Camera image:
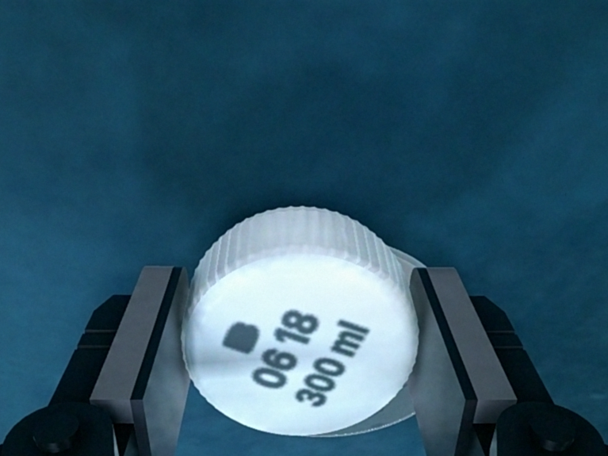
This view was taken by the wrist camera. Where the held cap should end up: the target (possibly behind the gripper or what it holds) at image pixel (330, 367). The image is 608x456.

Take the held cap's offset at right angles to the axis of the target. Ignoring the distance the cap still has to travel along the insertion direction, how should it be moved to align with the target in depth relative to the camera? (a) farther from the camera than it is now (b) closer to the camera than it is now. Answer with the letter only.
a

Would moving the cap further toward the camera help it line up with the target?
No

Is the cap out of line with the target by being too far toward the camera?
Yes

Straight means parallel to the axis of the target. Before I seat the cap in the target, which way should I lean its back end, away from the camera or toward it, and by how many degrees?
Away from the camera, by 12.0 degrees.

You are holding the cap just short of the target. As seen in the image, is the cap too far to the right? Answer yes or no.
No

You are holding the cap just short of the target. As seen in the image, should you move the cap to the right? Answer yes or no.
Yes
